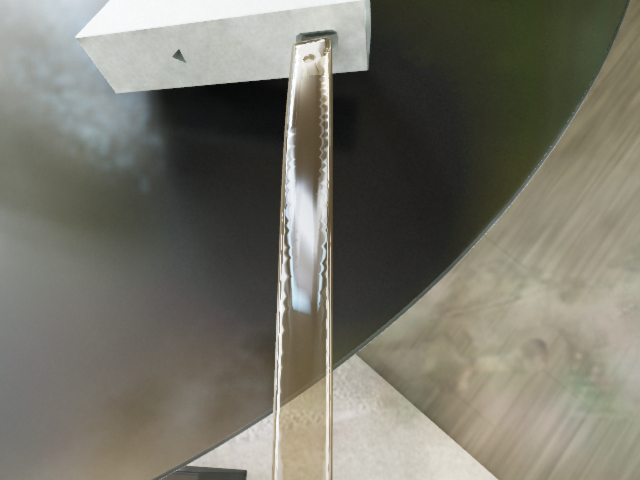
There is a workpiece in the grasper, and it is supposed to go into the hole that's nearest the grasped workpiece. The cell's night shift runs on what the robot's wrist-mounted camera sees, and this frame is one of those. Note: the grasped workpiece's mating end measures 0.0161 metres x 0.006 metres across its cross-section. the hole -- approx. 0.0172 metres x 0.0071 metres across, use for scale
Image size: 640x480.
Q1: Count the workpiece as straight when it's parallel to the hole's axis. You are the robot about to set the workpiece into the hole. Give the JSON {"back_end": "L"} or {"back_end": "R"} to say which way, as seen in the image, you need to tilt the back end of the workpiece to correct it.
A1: {"back_end": "L"}
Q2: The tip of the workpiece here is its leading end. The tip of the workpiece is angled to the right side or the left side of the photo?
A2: It is angled to the left side.
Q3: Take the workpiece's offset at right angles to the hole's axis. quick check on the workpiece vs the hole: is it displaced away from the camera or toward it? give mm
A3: away from the camera, 0.9 mm
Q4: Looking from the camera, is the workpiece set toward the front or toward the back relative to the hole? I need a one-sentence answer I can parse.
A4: It is set toward the back.
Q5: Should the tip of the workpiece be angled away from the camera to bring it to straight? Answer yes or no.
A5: yes
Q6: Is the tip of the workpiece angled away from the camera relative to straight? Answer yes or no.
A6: no
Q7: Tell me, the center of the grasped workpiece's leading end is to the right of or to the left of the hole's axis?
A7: Left
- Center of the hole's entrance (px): x=317, y=40
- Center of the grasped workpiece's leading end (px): x=312, y=44
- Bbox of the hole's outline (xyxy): [295, 29, 338, 51]
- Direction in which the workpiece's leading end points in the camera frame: [0.01, -0.88, 0.47]
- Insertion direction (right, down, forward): [0.11, -0.84, 0.53]
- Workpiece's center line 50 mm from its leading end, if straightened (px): x=292, y=128
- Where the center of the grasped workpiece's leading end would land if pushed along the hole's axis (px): x=312, y=41
